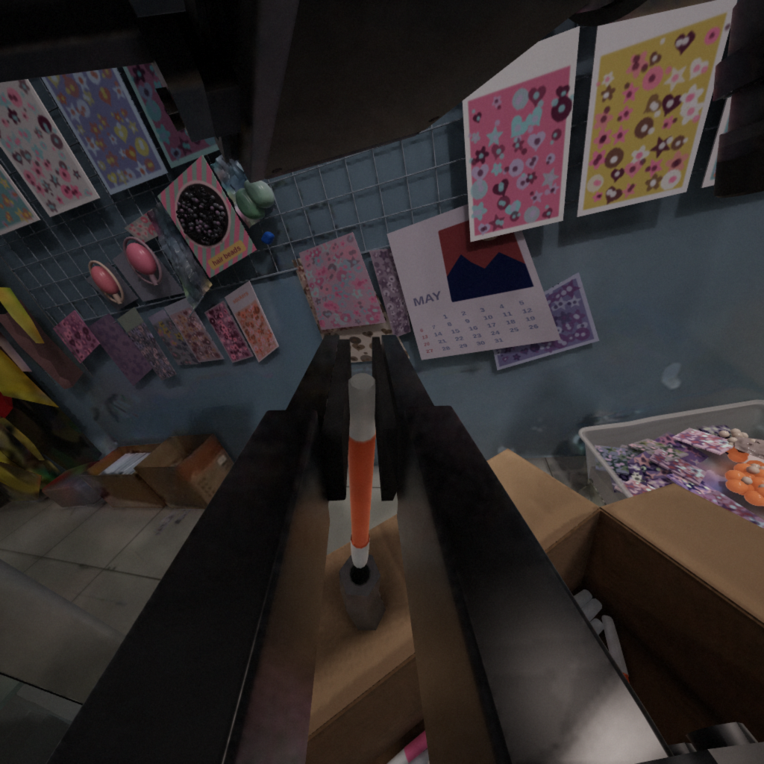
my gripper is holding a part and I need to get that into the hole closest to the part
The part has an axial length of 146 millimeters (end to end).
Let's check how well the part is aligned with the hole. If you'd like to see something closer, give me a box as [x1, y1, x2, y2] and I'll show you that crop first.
[310, 510, 420, 620]
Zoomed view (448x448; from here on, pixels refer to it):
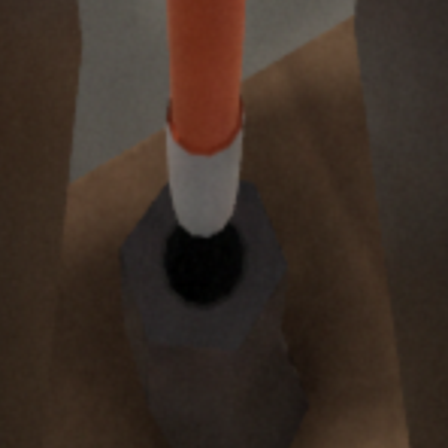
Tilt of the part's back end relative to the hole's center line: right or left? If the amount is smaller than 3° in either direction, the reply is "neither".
neither
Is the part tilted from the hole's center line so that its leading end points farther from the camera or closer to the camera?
Farther
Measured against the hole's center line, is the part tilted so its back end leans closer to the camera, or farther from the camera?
Closer
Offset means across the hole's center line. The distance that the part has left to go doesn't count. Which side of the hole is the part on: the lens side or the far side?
the lens side
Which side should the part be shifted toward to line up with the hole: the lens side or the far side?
the far side
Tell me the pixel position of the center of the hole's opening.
(204, 256)
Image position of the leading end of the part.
(204, 204)
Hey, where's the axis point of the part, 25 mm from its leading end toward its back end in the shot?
(204, 150)
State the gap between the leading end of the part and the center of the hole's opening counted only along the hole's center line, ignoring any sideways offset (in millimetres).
24.4
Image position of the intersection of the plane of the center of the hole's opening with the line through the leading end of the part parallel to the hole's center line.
(201, 275)
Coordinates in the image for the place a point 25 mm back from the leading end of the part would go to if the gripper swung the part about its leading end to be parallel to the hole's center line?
(207, 118)
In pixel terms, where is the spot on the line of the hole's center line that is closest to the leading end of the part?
(206, 185)
